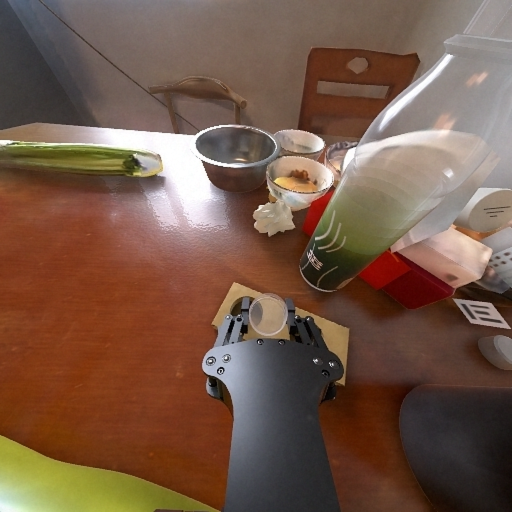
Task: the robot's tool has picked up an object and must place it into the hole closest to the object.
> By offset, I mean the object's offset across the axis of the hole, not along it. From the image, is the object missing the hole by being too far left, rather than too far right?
No
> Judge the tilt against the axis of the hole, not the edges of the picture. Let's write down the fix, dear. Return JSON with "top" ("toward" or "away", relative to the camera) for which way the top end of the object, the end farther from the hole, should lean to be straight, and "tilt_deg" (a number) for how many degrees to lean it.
{"top": "away", "tilt_deg": 4}
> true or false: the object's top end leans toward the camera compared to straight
true
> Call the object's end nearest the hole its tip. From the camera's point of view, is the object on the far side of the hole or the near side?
The near side
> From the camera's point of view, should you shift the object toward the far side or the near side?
The far side
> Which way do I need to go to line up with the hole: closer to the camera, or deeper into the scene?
Deeper into the scene.
